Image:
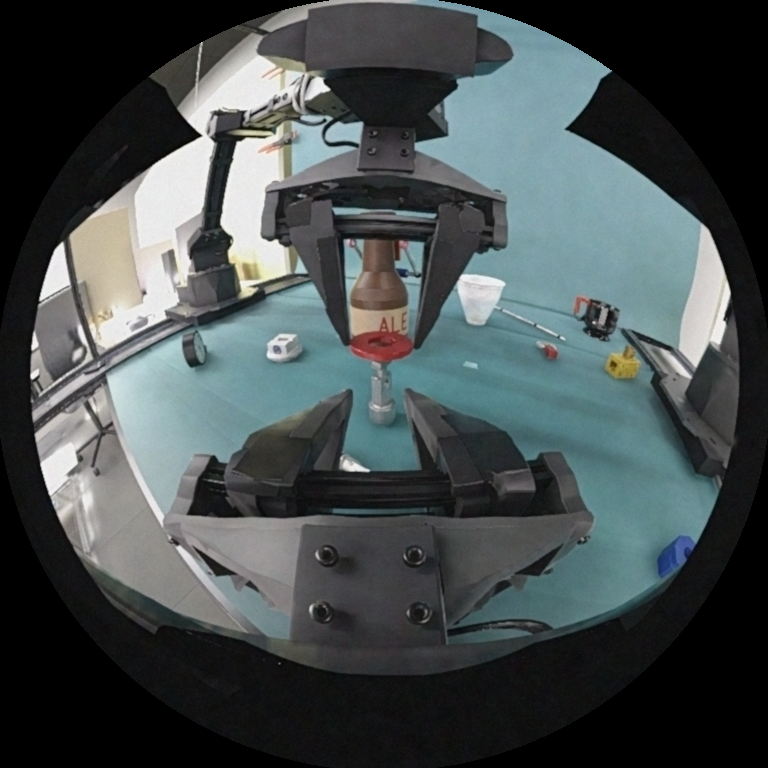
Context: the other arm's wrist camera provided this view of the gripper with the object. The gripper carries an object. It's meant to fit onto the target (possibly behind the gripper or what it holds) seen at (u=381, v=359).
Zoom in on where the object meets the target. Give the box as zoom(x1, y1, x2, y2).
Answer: zoom(330, 290, 430, 390)
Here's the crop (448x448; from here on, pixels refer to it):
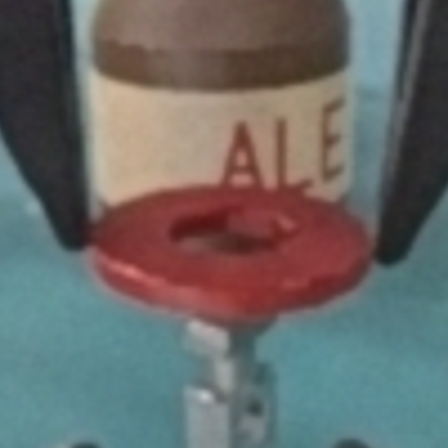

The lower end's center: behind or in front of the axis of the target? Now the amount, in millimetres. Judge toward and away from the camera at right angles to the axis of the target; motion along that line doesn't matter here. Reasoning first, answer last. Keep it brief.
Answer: Lower end at (230, 258), target at (230, 311)
Gap along the axis ≈ 12.3 mm
Pushed straight on, it lands at (231, 328)
Its miss has a component of 17.1 px toward the viewer
Scale that way ≈ 2.91 px/mm
Offset = 17.1 / 2.91 = 5.9 mm
So: in front, 5.9 mm

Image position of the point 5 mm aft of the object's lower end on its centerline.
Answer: (230, 228)

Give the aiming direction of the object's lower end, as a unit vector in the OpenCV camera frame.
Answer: [-0.02, 0.86, 0.51]

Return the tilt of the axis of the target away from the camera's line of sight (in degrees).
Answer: 62°

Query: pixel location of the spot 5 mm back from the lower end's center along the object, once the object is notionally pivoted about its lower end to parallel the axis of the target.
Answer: (229, 229)
